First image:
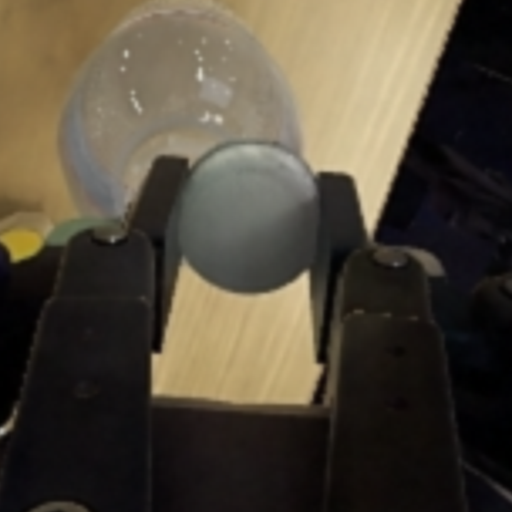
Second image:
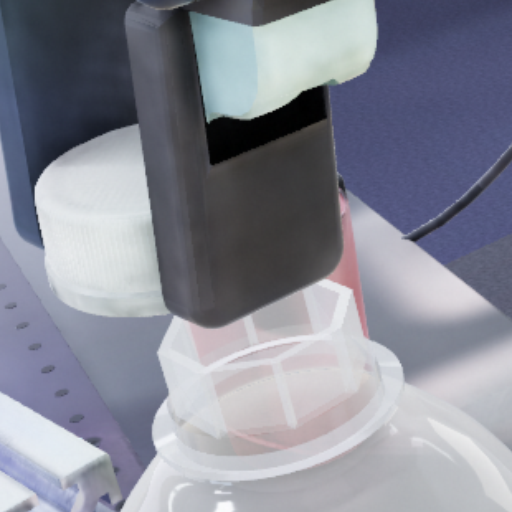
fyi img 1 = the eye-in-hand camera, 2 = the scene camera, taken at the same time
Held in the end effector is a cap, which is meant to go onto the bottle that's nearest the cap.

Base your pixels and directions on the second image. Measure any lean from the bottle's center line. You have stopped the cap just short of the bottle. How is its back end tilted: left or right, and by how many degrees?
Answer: Right, 4°

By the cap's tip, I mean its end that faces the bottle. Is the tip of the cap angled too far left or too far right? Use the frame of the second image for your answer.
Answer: Too far left

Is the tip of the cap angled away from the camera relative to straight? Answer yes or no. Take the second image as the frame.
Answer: yes

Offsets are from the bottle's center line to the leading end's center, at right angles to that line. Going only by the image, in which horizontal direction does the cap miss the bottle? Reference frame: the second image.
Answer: Leftward

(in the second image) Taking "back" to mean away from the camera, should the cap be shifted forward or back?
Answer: forward

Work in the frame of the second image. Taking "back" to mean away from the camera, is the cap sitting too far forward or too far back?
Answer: too far back
